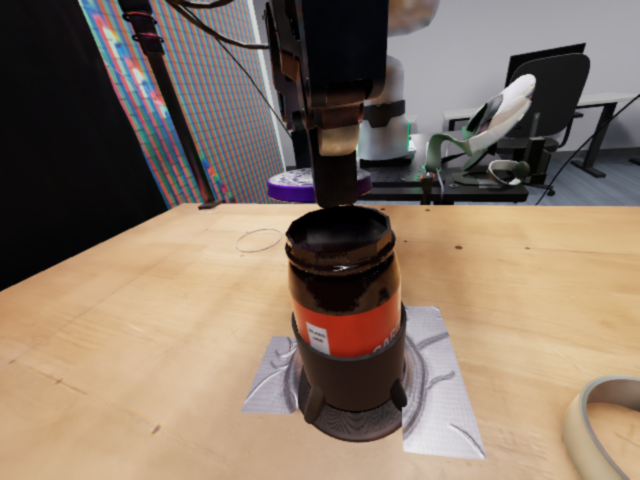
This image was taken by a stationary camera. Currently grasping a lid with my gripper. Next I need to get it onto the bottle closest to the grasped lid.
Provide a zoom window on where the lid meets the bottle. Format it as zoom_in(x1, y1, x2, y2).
zoom_in(170, 100, 400, 330)
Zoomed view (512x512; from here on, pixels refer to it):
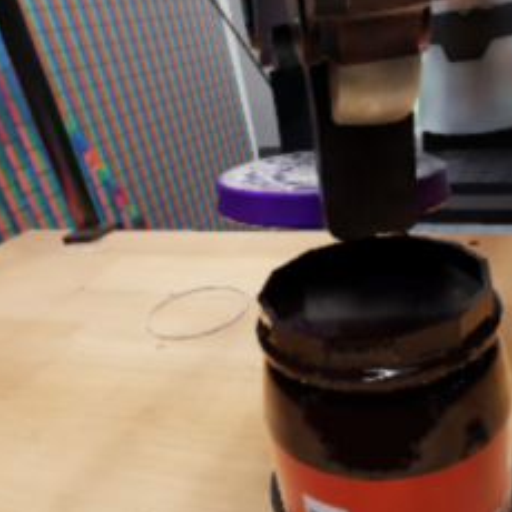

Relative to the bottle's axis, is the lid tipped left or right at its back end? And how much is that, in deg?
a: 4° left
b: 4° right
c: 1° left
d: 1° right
b

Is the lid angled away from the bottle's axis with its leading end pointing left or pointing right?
left

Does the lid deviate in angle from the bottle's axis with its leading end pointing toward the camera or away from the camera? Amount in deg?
toward, 5°

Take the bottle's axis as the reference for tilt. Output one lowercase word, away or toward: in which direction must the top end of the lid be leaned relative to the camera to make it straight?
toward

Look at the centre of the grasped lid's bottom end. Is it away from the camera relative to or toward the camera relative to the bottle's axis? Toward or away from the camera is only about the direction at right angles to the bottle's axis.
away

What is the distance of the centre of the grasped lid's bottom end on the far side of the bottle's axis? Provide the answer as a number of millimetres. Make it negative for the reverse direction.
27.8
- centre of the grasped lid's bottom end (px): (333, 198)
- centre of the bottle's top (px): (372, 278)
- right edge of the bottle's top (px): (490, 262)
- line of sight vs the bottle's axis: 64°
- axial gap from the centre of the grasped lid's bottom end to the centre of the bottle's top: 13.8 mm
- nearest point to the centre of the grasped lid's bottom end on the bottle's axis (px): (366, 228)
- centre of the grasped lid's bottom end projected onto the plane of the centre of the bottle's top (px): (339, 242)
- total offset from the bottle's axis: 28.9 mm
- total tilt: 7°
